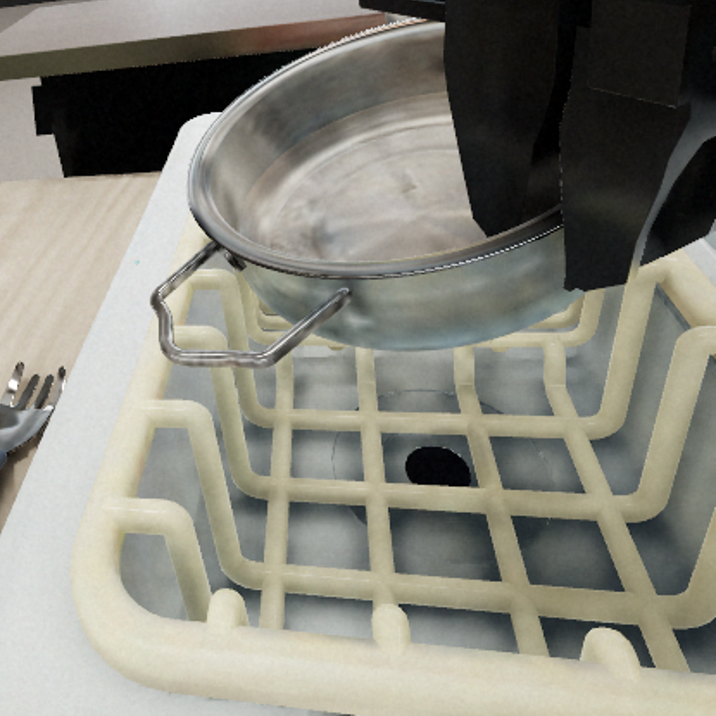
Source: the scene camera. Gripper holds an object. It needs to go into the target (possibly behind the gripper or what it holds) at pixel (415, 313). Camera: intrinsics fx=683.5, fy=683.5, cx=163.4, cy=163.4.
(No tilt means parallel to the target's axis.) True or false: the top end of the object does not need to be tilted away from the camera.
False
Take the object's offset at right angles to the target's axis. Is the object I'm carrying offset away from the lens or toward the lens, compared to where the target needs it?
It's offset away from the lens.
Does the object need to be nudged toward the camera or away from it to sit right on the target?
Toward it
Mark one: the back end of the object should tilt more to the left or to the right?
right
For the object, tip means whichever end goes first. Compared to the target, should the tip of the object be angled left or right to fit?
Left.
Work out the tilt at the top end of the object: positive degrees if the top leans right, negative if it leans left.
-10.8°
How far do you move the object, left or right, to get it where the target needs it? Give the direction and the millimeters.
0.8 mm left
